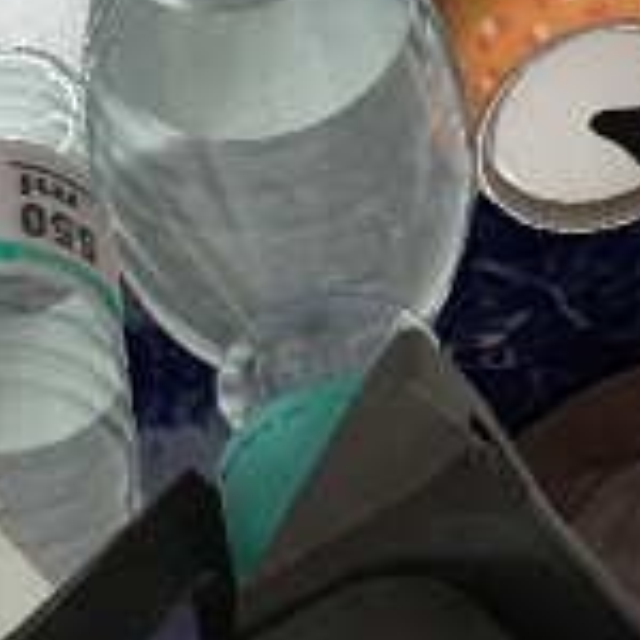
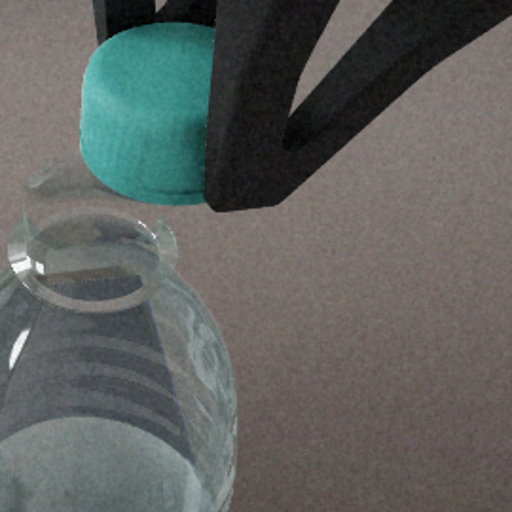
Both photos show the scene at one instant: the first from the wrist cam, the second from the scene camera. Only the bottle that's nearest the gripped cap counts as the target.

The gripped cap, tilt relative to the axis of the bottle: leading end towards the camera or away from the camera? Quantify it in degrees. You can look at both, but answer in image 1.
1° away

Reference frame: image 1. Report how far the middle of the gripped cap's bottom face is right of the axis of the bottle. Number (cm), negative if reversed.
-0.04

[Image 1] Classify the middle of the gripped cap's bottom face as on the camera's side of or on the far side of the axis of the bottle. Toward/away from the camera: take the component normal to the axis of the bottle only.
camera's side

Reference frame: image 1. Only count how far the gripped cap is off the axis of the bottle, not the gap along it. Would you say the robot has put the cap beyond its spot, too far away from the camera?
No

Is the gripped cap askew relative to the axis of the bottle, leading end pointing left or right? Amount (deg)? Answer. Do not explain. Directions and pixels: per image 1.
0°
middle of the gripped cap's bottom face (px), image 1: [345, 461]
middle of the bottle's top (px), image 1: [331, 382]
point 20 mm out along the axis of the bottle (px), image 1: [355, 495]
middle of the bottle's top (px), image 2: [92, 245]
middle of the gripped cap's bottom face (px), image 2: [170, 145]
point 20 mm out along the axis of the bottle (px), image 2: [93, 165]
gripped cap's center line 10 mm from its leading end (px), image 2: [174, 100]
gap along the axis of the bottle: 2.42 cm
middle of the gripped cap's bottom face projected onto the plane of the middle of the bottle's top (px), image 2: [162, 244]
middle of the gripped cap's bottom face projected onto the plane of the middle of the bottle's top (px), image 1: [314, 320]
